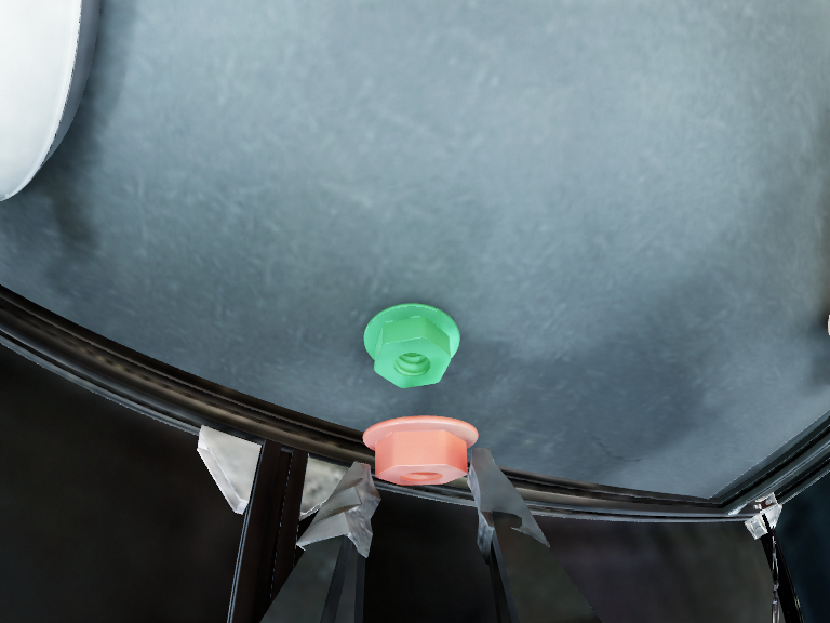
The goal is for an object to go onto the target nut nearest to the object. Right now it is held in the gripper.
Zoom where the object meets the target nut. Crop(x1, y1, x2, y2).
crop(270, 280, 520, 530)
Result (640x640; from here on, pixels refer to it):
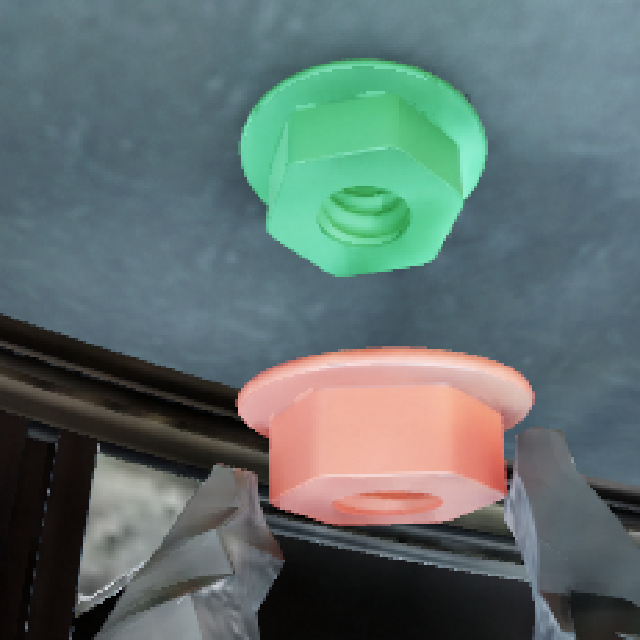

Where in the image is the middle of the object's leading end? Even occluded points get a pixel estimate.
(385, 399)

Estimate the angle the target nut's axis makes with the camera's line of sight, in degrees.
49°

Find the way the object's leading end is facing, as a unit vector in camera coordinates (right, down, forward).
[-0.02, -0.80, 0.59]

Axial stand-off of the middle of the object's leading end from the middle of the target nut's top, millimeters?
26 mm

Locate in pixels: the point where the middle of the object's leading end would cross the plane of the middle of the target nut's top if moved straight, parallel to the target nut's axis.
(381, 229)

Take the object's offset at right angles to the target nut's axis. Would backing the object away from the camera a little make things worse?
Yes

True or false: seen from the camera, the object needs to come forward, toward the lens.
True

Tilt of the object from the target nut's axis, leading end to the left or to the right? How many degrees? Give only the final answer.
0°

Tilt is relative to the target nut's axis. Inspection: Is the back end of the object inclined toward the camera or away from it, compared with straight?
The back end is inclined 12° away from the camera.

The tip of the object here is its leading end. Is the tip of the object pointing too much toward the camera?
Yes
